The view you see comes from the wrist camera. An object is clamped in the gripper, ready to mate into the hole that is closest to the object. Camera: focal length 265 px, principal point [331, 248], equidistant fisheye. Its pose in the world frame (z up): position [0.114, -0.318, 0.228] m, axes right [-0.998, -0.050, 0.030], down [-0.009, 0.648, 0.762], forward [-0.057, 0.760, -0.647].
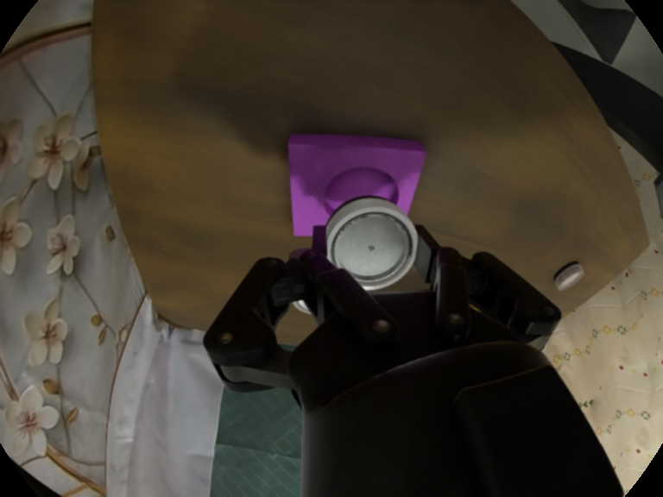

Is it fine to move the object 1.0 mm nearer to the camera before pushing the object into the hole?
Not yet. That move goes the wrong way. Tilt the object's tail end 5° to the left and 21° further from the camera, pivoting on its leading end. Shift the object 1.0 mm further from the camera. Then slide it straight in.
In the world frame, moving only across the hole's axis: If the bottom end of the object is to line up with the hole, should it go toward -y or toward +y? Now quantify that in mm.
0.8 mm +y
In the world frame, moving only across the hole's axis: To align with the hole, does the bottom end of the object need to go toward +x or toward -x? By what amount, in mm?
0.7 mm -x
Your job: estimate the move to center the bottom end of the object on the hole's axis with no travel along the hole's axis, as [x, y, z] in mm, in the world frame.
[-0.7, 0.8, 0.0]
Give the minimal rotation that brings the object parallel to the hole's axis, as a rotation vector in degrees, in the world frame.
[-22, 0, 0]
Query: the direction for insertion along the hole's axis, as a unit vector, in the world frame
[0.00, 0.00, -1.00]
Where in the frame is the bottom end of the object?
[366, 235]
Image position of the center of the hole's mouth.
[361, 199]
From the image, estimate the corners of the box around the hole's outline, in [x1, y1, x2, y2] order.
[322, 166, 399, 226]
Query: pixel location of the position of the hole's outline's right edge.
[399, 193]
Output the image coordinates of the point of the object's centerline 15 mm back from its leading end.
[370, 245]
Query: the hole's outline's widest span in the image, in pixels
77
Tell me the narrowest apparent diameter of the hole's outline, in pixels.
59
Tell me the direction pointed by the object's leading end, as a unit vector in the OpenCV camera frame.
[-0.04, -0.47, 0.88]
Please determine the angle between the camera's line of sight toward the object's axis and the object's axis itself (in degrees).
27
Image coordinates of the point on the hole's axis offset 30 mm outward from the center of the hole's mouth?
[365, 225]
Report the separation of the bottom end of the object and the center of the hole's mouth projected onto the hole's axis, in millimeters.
40.4
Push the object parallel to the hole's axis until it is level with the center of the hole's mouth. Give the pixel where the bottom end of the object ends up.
[360, 198]
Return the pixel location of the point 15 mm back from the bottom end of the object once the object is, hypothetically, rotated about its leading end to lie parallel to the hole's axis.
[369, 252]
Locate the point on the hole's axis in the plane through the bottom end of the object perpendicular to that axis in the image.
[367, 236]
